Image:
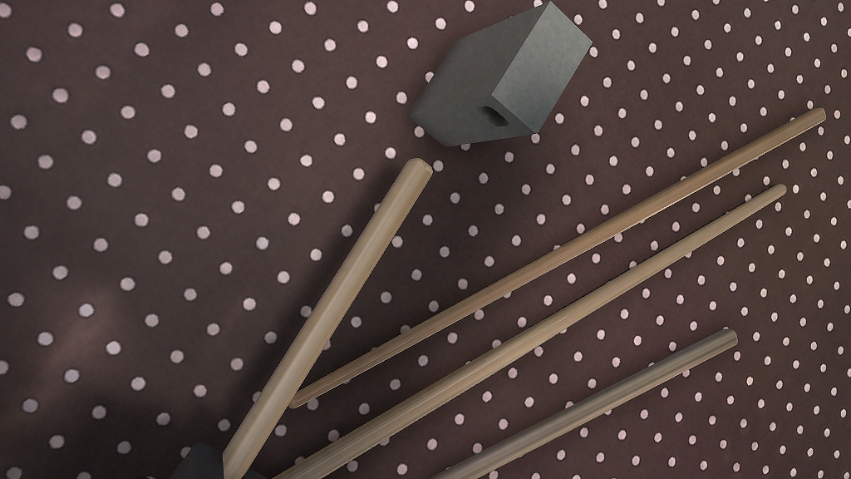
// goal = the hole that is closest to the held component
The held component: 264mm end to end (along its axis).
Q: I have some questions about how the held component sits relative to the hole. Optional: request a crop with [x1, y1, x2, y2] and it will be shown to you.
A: [340, 0, 590, 250]
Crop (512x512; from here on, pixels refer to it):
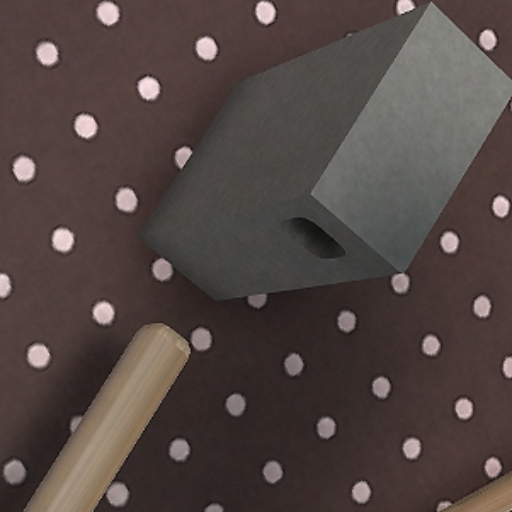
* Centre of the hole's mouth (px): (312, 238)
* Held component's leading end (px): (170, 332)
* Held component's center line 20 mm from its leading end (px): (87, 464)
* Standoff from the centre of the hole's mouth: 21.8 mm
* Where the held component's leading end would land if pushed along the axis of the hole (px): (258, 194)
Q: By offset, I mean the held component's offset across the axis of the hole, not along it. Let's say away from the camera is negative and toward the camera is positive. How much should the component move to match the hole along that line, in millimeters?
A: -2.5 mm
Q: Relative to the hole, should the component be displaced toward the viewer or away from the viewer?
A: Away from the viewer
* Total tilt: 0°
